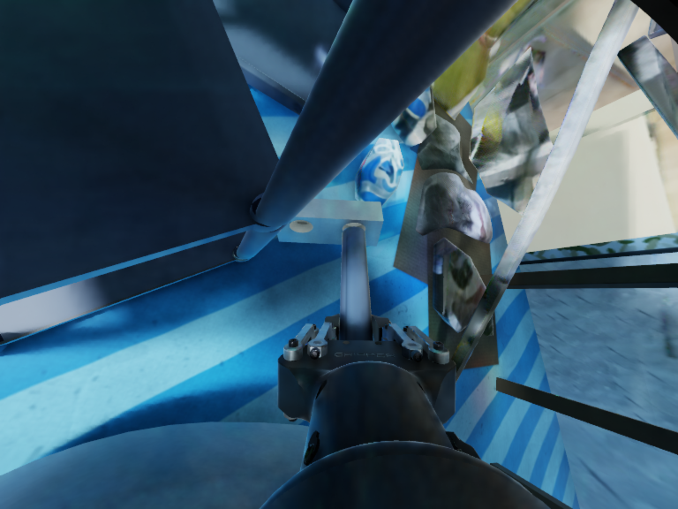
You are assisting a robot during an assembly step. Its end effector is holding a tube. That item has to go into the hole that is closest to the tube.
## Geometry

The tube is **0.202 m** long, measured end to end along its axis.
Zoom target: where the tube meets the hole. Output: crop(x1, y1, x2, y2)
crop(300, 190, 410, 300)
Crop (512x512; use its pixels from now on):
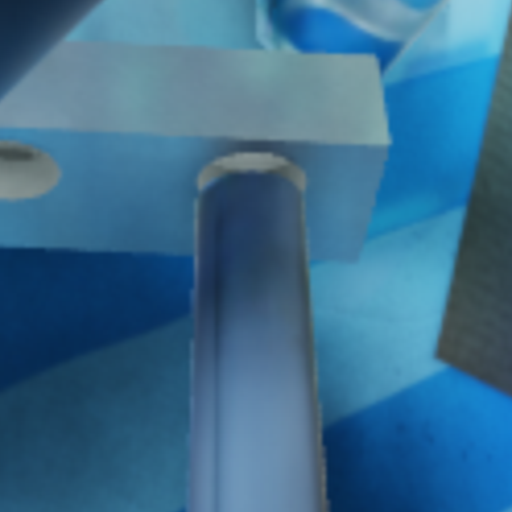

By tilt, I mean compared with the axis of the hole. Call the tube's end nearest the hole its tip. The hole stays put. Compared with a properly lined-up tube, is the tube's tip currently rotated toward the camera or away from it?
The tip is rotated 5° away from the camera.
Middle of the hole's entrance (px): [251, 183]
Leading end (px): [249, 200]
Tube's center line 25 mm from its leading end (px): [251, 255]
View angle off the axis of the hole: 44°
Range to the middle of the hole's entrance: 32.1 cm
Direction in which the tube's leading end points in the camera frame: [0.03, -0.72, 0.70]
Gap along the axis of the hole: 8.2 mm
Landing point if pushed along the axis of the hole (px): [249, 182]
